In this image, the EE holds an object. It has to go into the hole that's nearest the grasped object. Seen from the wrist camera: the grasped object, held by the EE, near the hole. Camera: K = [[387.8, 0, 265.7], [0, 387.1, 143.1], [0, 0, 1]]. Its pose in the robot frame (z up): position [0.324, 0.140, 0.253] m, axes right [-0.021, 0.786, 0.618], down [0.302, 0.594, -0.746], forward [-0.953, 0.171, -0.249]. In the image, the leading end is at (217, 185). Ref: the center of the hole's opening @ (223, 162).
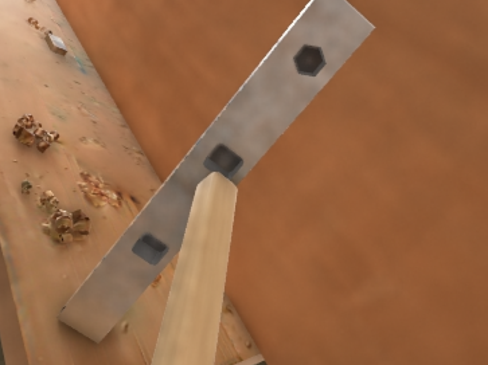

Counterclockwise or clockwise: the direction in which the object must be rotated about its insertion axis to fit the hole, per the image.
counterclockwise
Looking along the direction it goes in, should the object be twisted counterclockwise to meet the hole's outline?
Yes.
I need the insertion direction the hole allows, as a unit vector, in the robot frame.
[-1.00, 0.00, 0.00]
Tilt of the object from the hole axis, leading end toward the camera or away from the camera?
toward
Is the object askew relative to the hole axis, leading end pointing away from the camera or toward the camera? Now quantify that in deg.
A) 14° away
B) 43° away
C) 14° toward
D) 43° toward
C
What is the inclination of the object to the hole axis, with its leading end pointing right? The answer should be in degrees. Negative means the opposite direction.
-5
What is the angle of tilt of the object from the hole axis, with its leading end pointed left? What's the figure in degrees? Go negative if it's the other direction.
5
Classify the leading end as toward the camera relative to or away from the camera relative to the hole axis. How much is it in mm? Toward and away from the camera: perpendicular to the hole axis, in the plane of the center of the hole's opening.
away, 11 mm
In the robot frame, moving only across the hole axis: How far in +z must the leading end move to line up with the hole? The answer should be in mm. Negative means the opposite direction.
10
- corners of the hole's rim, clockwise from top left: (219, 141), (246, 161), (226, 183), (200, 163)
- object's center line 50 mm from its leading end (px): (205, 249)
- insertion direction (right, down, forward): [0.02, -0.30, 0.95]
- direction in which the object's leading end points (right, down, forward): [0.01, -0.53, 0.85]
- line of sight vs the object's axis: 39°
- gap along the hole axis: 10 mm
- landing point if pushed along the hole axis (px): (220, 178)
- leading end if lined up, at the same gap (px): (221, 168)
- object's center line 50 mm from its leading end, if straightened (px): (202, 228)
